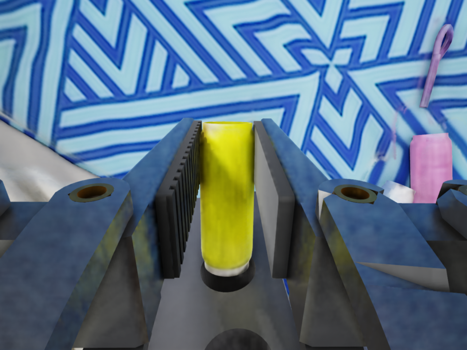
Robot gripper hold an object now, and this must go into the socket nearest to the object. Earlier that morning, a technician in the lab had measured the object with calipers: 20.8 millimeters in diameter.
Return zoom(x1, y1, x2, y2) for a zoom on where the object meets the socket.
zoom(90, 50, 350, 310)
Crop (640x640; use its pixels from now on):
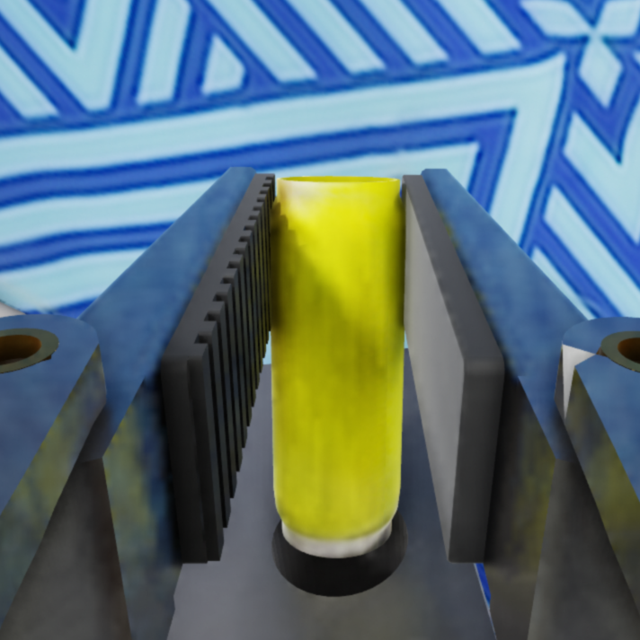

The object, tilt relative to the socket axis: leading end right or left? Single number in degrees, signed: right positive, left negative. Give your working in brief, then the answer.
Leading end at (336, 526)
50 mm back along its center line: (338, 227)
If it were straight, that would be at (303, 257)
The difference has a component of 40.3 px right
At about 7.1 px/mm, that's 40.3 / 7.1 = 5.7 mm
Its back end leans asin(5.7 / 50) = 7° that way, so its leading end points left
Final answer: -7

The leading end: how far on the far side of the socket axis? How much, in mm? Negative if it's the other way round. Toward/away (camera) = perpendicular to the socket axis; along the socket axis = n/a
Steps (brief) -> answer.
Leading end at (336, 526), socket at (339, 538)
Gap along the axis ≈ 5.0 mm
Pushed straight in, it lands at (339, 547)
Its miss has a component of 9.0 px toward the camera
Scale that way ≈ 4.57 px/mm
Offset = 9.0 / 4.57 = 2.0 mm
Final answer: -2.0

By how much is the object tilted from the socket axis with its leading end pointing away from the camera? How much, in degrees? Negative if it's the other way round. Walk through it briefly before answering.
If it were straight, the object would be seen about 43° from end-on
It's seen about 59° from end-on
Its back end leans 59 - 43 = 16° away from the camera, so its leading end points toward the camera
Final answer: -16
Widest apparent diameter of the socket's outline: 137 px
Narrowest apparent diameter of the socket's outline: 107 px
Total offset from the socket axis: 2.0 mm
